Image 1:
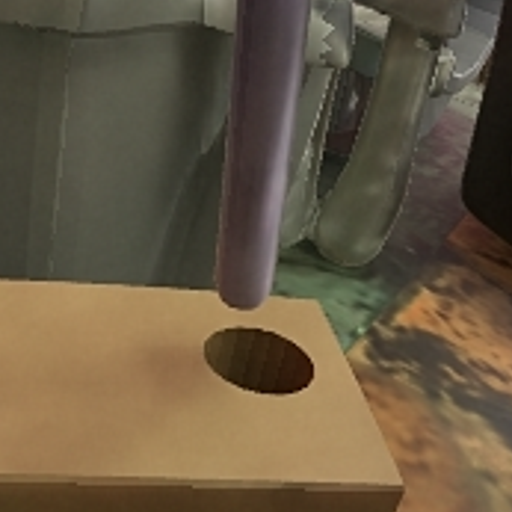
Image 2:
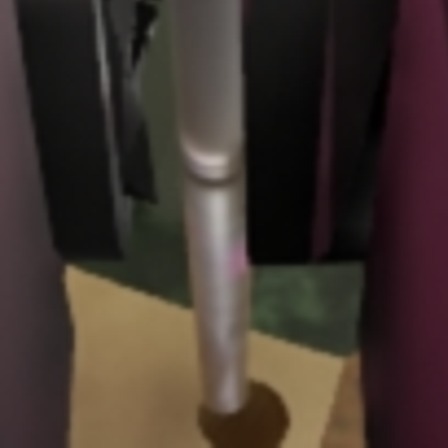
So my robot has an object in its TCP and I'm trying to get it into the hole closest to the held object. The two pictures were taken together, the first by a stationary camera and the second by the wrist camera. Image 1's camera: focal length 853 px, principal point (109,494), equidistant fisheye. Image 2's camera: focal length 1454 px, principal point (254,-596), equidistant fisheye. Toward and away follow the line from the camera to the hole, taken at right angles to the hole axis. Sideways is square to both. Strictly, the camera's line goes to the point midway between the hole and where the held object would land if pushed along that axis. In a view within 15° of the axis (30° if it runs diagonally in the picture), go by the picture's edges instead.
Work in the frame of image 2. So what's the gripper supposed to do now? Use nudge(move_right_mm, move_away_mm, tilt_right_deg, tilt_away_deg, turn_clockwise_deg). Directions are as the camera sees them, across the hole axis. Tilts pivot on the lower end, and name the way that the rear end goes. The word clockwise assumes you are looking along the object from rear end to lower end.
nudge(3.3, 1.9, 6, 12, 0)

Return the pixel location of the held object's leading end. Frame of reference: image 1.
(242,293)

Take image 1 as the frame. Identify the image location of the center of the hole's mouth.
(259,359)

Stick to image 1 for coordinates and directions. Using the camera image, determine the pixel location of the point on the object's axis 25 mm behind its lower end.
(270,36)

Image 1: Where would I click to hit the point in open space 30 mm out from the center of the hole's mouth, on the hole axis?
(336,59)

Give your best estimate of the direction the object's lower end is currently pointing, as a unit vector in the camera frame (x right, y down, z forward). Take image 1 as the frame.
[0.02, 0.56, 0.83]

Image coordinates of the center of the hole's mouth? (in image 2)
(243,418)

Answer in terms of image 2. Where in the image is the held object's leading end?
(224,396)

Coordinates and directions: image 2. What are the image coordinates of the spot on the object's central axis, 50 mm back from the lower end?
(220,276)

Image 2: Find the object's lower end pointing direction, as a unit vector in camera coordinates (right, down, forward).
[-0.01, 0.79, 0.62]

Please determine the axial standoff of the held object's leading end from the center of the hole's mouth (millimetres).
7.9 mm

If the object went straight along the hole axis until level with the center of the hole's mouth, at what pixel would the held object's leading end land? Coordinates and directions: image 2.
(211,416)

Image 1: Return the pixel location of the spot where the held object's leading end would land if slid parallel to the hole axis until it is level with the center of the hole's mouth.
(225,364)

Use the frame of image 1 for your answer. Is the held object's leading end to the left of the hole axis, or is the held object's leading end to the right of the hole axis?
Left

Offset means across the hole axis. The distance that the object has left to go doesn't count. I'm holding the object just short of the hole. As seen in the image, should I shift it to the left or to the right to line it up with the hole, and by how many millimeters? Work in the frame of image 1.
To the right, 3.0 mm
